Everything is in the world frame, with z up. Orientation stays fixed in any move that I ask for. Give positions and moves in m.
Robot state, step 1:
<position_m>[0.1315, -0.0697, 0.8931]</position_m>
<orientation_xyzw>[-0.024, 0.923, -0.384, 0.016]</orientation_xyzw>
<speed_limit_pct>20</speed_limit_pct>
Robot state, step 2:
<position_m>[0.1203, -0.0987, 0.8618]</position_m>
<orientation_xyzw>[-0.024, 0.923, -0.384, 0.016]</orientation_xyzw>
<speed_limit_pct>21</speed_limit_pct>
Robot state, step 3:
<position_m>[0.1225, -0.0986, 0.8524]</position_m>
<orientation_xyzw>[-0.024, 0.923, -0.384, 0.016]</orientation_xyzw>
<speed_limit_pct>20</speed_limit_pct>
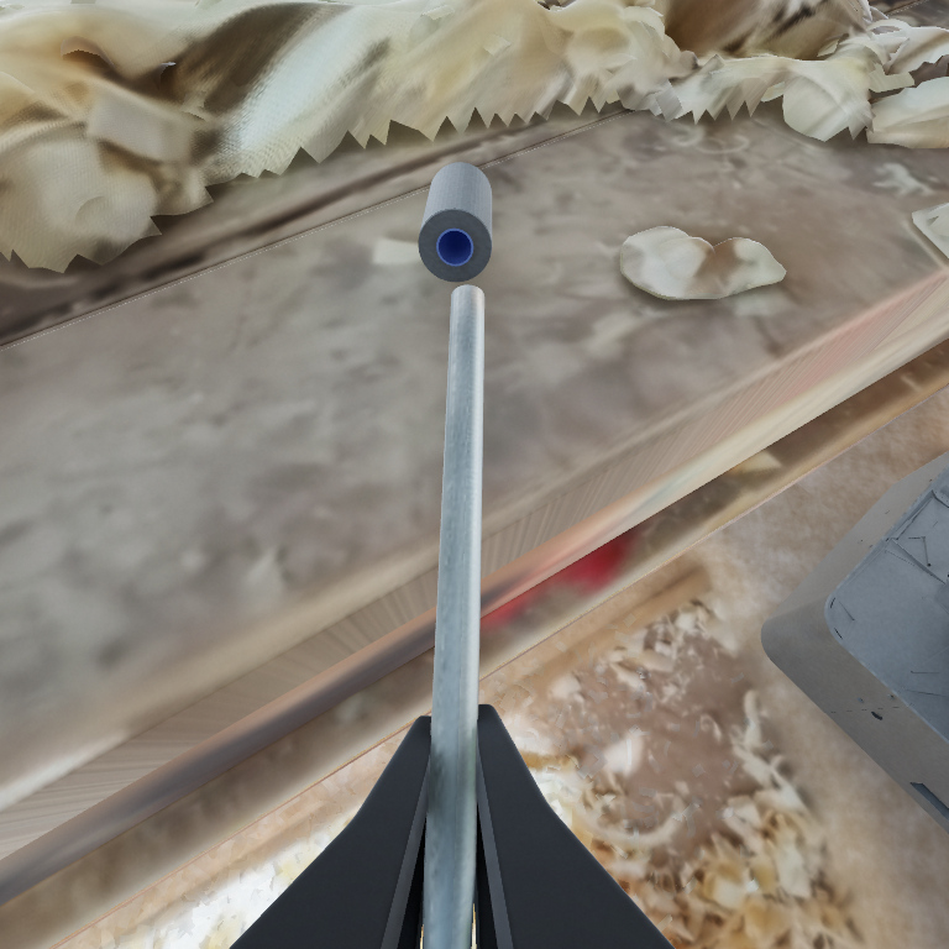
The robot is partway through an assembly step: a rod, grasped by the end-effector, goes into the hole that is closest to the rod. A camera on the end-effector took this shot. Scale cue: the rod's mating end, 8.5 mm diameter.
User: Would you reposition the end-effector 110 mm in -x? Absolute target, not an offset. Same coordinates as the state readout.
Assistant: [0.0125, -0.0986, 0.8524]
